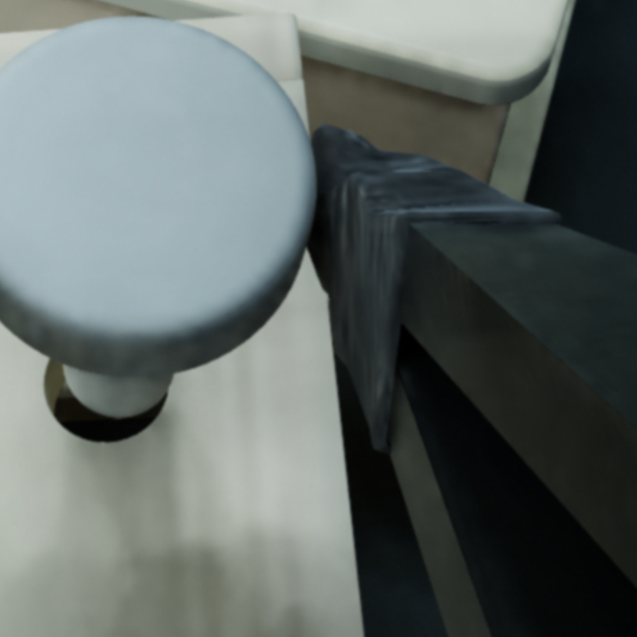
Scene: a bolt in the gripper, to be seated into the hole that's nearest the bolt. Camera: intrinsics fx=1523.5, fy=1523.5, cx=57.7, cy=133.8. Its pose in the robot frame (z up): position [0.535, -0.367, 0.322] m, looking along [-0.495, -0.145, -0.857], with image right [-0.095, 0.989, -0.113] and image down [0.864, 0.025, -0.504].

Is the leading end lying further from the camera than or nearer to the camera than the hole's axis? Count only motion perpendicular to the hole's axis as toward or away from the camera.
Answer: Nearer
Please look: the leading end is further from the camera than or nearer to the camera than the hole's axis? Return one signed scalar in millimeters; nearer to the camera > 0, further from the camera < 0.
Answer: +2.5
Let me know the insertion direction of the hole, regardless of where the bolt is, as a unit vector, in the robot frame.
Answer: [0.00, 0.00, -1.00]
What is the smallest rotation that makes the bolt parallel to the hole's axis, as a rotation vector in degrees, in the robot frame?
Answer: [6, -3, 0]
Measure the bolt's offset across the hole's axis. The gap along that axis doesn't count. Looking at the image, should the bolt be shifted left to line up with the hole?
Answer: Yes
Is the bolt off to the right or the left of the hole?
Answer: It's off to the right.
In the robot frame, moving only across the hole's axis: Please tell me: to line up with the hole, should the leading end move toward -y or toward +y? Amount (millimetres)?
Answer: -y, 2.6 mm
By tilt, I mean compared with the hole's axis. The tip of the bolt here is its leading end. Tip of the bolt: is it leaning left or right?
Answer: Left.
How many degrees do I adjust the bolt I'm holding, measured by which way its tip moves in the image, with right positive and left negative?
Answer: 5.3°
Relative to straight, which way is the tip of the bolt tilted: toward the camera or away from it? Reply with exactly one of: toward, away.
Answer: away
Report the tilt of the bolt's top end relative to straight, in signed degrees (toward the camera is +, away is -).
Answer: +4.2°
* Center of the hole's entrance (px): (106, 381)
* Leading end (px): (118, 364)
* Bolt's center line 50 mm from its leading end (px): (132, 191)
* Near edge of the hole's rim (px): (119, 440)
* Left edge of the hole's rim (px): (44, 395)
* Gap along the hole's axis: 11.0 mm
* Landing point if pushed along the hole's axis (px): (125, 396)
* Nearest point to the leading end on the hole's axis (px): (98, 349)
